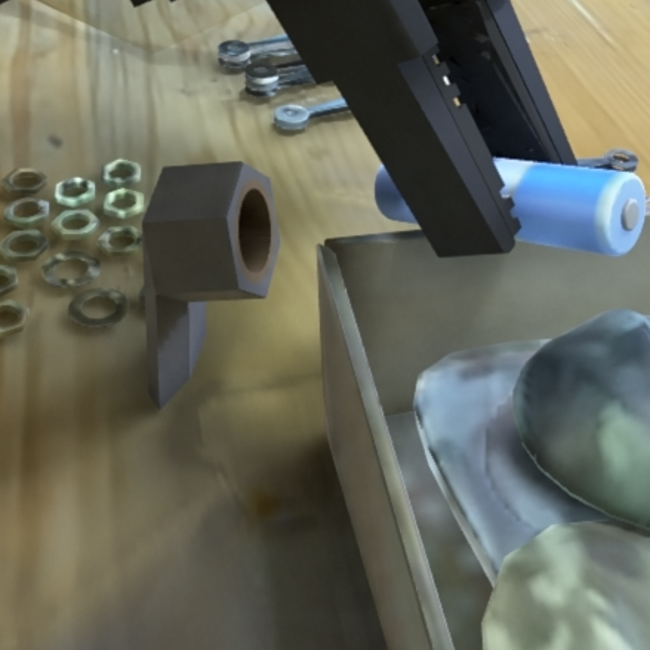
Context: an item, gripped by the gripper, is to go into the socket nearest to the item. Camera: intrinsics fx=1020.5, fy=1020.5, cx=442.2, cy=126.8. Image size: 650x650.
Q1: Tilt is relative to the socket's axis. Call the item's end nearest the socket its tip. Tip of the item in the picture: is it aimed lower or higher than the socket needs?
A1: higher
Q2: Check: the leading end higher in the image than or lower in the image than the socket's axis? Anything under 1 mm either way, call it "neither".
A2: higher
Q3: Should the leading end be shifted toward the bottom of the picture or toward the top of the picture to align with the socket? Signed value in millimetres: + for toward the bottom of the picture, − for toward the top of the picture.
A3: 7.5
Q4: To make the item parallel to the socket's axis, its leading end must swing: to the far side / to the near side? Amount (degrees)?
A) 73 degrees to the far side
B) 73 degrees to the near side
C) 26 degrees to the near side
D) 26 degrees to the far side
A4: C
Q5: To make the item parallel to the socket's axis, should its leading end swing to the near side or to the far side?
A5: near side
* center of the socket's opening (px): (255, 230)
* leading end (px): (396, 184)
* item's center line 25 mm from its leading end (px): (502, 198)
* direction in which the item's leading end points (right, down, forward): [-0.80, -0.08, 0.60]
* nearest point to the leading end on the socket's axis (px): (399, 222)
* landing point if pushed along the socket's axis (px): (251, 193)
